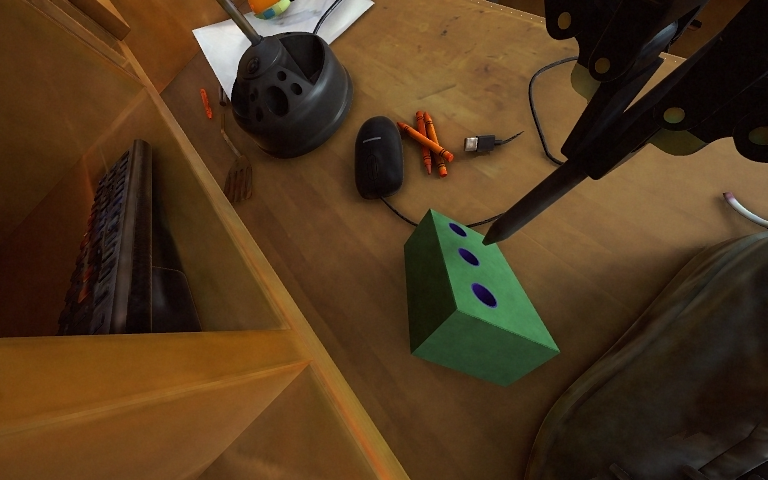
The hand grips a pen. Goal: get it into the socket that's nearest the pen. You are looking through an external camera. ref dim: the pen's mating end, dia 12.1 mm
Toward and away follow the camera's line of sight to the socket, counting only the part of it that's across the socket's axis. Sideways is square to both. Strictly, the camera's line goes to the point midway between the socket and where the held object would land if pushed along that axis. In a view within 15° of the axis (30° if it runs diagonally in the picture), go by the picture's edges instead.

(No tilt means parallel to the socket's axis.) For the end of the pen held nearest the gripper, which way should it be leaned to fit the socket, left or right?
left

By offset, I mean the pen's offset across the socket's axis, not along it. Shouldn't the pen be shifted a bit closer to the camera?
No

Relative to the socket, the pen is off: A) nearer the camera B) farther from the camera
A
